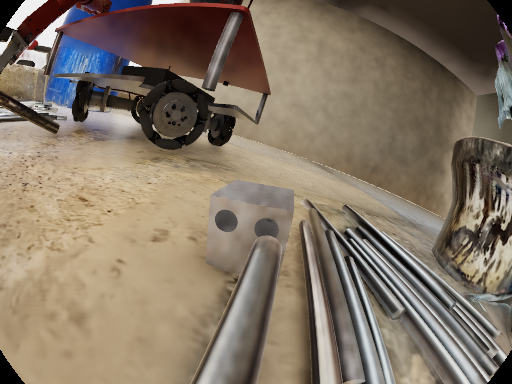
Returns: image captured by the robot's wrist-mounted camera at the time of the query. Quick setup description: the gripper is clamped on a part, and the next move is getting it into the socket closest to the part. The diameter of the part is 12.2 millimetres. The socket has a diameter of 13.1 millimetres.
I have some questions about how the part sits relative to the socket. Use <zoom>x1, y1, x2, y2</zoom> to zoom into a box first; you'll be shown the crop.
<zoom>210, 170, 350, 310</zoom>
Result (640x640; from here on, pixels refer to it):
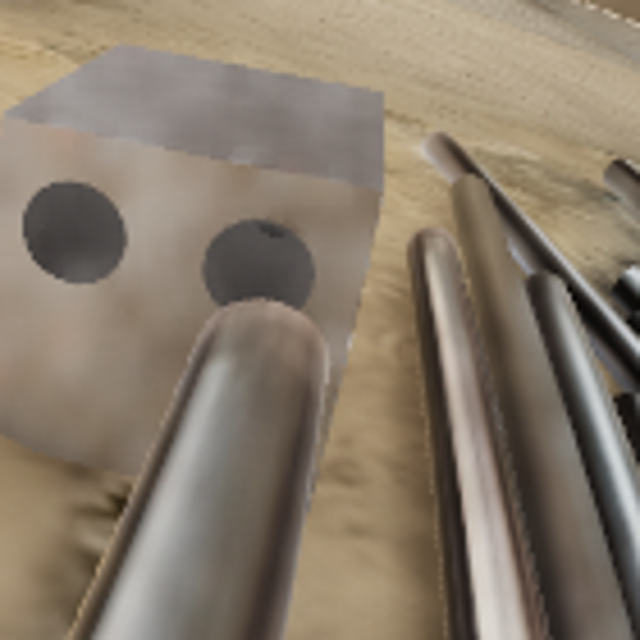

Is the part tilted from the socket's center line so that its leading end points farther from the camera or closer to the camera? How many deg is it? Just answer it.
Closer, 2 degrees

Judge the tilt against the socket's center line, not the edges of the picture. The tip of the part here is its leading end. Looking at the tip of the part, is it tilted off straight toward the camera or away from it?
Toward

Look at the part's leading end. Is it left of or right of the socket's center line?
Right

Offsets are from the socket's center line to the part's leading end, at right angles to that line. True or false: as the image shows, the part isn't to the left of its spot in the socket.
True

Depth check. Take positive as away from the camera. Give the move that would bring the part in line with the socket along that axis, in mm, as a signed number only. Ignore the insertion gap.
+2.3

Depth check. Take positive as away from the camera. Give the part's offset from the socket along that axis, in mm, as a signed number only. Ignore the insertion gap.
-2.3
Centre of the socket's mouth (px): (258, 272)
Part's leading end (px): (263, 354)
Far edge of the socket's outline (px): (244, 321)
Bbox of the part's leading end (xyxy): [198, 295, 330, 409]
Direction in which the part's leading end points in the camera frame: [0.19, -0.24, 0.95]
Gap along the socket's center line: 23.1 mm
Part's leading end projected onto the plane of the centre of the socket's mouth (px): (287, 262)
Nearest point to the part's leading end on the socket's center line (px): (227, 366)
